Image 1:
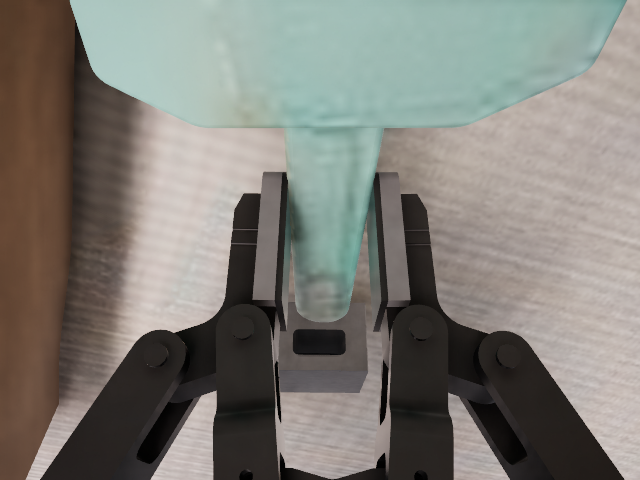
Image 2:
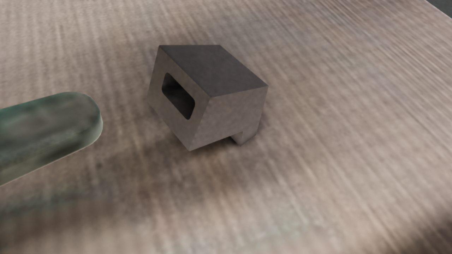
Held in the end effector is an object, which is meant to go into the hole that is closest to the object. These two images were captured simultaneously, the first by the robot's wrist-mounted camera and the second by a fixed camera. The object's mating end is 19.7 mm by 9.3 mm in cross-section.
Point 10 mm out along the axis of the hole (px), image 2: [155, 99]
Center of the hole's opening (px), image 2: [177, 95]
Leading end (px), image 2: [98, 109]
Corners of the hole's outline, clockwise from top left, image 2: [166, 70], [196, 101], [188, 122], [160, 90]
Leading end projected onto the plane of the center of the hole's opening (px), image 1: [319, 341]
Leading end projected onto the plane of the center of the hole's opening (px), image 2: [177, 96]
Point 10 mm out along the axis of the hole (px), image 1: [320, 333]
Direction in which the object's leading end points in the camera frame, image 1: [-0.03, 0.68, 0.73]
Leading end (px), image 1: [322, 313]
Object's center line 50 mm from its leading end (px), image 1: [328, 207]
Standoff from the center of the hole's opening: 31 mm
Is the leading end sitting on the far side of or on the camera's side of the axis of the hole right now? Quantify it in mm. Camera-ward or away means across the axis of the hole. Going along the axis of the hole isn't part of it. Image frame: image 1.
0 mm
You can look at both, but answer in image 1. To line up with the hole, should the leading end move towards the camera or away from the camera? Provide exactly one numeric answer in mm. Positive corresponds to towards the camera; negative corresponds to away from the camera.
0
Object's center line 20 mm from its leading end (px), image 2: [25, 136]
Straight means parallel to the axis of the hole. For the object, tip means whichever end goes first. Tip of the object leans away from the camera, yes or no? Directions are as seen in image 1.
No
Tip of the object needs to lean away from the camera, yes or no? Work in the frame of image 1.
Yes
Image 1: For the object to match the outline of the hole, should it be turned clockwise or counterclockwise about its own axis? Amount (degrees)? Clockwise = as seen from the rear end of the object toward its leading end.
Counterclockwise, 0.9 degrees
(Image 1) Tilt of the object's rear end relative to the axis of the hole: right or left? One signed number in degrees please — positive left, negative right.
1.7
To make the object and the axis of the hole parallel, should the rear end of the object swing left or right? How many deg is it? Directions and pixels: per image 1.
Right, 1.7 degrees
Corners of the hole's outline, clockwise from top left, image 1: [293, 329], [345, 329], [345, 355], [292, 354]
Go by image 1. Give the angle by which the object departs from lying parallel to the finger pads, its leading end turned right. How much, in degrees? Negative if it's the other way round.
-1.6
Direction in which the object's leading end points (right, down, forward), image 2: [0.74, -0.40, 0.53]
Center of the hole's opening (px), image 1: [319, 341]
